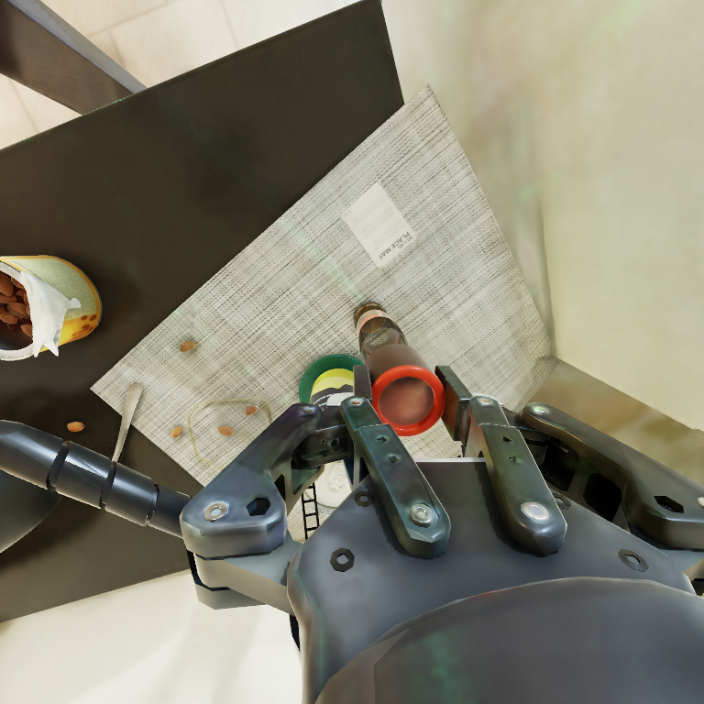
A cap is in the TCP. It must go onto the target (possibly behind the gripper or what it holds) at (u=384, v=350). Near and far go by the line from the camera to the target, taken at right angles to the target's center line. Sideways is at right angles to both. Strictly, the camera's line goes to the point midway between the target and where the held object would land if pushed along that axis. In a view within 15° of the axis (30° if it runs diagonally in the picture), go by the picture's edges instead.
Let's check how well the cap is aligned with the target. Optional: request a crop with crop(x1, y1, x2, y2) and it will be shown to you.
crop(310, 300, 440, 430)
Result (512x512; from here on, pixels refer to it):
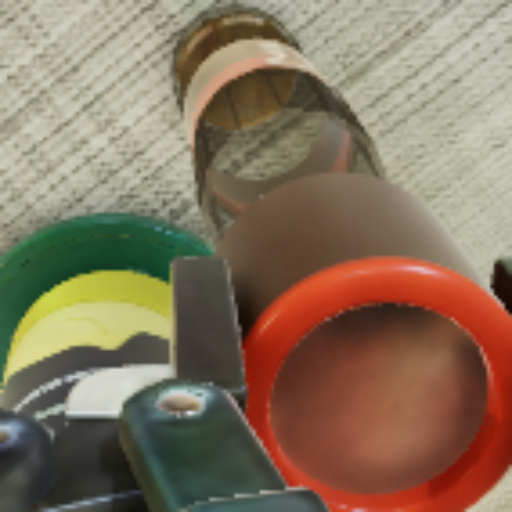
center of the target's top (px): [295, 201]
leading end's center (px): [333, 296]
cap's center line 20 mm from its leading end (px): [354, 353]
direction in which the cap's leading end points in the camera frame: [-0.01, -0.32, 0.95]
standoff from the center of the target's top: 33.0 mm
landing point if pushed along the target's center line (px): [304, 222]
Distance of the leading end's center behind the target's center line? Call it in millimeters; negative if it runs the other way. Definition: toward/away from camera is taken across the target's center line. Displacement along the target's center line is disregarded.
4.3
